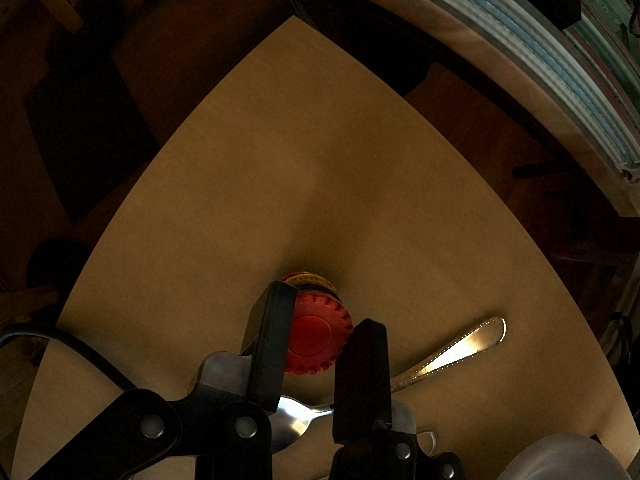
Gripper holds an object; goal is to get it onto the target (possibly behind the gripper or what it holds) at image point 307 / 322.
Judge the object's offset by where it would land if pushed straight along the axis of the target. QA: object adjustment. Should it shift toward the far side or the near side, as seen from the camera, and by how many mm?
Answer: Far side, 2.1 mm
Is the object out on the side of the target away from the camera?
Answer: No
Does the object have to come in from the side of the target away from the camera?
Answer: No
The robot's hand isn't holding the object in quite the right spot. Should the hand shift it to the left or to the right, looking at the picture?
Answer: It should shift it to the right.
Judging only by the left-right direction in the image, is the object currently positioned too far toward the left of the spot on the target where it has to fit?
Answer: Yes
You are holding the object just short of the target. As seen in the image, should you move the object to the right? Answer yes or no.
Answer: Yes
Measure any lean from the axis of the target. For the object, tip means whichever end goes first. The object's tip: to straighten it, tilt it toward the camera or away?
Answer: Away, by 10°.
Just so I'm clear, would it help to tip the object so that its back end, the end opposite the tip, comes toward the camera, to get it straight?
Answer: Yes
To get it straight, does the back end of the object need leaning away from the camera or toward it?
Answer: Toward the camera
